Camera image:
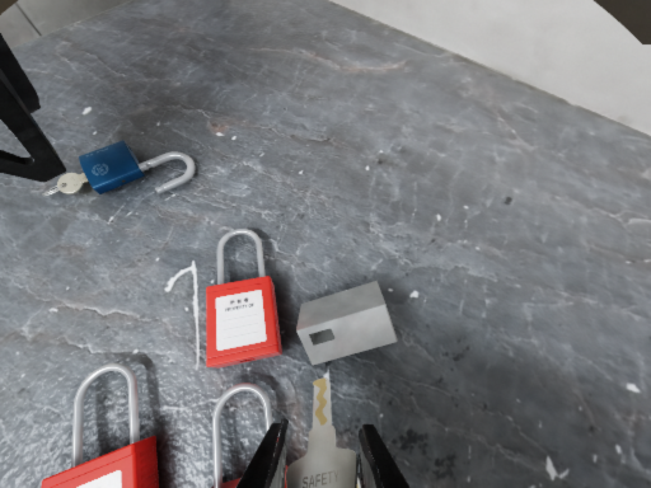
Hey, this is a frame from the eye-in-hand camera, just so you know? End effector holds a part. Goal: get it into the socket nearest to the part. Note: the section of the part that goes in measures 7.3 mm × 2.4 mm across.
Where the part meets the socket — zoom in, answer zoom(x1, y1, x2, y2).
zoom(250, 320, 400, 470)
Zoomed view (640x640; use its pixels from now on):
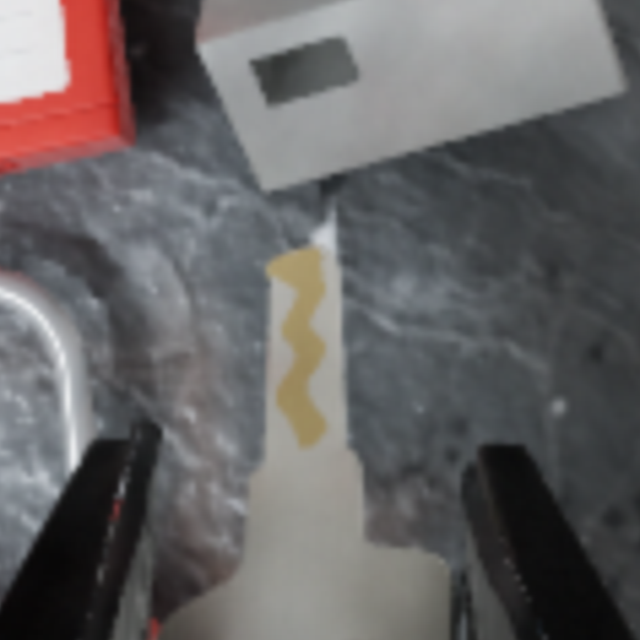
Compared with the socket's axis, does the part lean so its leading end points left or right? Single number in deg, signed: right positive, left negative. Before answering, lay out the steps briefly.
Leading end at (302, 255)
30 mm back along its center line: (302, 559)
If it were straight, that would be at (291, 557)
The difference has a component of 10.3 px right
At about 12.6 px/mm, that's 10.3 / 12.6 = 0.8 mm
Its rear end leans asin(0.8 / 30) = 2° that way, so its leading end points left
Answer: -2
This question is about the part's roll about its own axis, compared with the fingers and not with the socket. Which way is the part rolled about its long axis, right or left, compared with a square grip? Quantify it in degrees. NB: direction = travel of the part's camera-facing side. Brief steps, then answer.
Across its leading end, its midline runs from (271, 263) to (334, 247)
Square in the fingers, that would run from (269, 255) to (336, 255)
So it's rolled about 18° left
Answer: Left, 18 deg
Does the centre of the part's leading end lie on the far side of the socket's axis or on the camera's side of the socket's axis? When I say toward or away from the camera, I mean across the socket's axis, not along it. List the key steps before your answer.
Leading end at (302, 255), socket at (305, 70)
Gap along the axis ≈ 20.3 mm
Pushed straight in, it lands at (307, 121)
Its miss has a component of 50.5 px away from the camera
Scale that way ≈ 6.91 px/mm
Offset = 50.5 / 6.91 = 7.3 mm
Answer: Far side
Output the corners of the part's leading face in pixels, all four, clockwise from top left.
(267, 255), (331, 238), (337, 255), (274, 271)
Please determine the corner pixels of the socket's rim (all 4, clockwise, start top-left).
(248, 61), (343, 33), (362, 80), (269, 107)
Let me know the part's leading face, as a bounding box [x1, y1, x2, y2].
[267, 238, 337, 271]
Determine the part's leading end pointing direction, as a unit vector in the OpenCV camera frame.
[-0.01, -0.32, 0.95]
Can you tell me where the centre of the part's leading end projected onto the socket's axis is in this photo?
(300, 198)
